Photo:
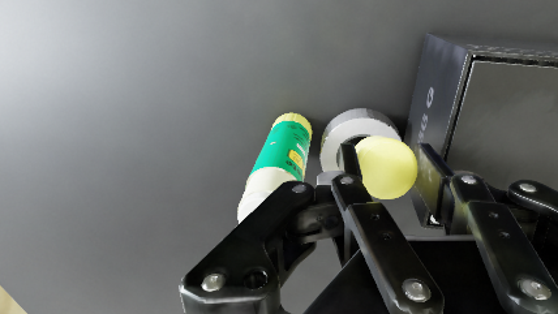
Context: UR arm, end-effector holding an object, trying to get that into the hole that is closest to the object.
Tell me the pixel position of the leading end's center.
(376, 162)
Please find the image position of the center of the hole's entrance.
(362, 158)
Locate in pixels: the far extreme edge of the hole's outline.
(366, 178)
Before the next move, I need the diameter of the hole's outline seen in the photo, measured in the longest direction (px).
48 px
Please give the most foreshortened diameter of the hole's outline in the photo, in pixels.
42 px
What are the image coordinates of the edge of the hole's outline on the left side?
(339, 162)
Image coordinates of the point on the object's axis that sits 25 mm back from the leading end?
(385, 168)
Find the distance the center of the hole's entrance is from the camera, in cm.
23.7 cm
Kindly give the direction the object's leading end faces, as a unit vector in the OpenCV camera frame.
[0.03, -0.04, 1.00]
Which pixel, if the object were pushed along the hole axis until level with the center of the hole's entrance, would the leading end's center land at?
(370, 135)
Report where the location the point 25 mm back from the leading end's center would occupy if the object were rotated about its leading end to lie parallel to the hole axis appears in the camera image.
(382, 185)
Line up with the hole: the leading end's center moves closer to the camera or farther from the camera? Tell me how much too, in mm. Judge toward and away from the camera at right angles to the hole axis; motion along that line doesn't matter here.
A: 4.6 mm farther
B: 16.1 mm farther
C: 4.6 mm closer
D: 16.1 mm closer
B
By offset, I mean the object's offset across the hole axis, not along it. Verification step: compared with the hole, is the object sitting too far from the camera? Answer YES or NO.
NO
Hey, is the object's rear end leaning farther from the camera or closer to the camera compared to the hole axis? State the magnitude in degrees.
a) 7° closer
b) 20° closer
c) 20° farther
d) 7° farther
b
